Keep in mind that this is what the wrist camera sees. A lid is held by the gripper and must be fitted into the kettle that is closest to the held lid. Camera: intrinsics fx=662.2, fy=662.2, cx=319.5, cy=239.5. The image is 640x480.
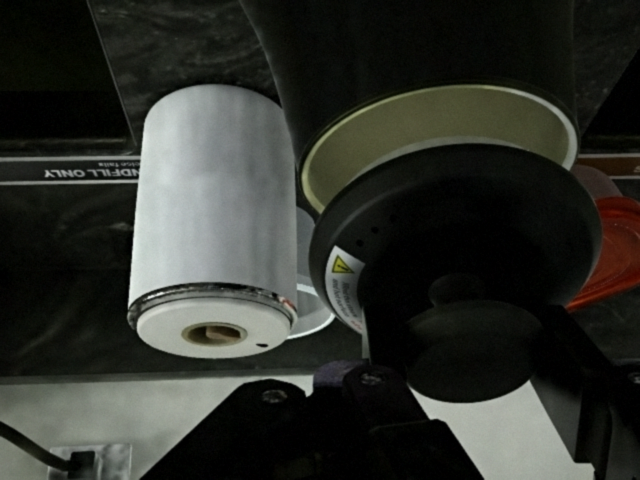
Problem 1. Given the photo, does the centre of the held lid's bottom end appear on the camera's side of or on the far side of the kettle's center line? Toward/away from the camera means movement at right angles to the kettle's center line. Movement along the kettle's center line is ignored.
Far side
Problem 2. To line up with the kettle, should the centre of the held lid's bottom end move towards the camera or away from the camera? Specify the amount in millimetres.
5.6 mm towards
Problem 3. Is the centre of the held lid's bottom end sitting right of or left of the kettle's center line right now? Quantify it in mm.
0.5 mm right
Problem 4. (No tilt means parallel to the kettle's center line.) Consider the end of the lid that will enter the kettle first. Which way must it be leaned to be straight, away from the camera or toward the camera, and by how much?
Toward the camera, 16°
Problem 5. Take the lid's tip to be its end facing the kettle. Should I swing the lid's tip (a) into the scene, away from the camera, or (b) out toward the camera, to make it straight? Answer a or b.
b
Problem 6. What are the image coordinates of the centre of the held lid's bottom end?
(446, 230)
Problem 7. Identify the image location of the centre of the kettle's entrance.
(436, 175)
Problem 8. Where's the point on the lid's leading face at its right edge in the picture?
(569, 211)
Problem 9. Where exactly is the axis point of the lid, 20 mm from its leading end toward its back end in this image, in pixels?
(455, 283)
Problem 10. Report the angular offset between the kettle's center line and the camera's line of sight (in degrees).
58
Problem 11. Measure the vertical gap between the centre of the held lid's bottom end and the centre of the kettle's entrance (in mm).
15.7
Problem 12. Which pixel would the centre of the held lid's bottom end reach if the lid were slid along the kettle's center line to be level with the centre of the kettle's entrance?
(439, 185)
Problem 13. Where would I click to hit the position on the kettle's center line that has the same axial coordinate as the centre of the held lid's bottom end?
(443, 221)
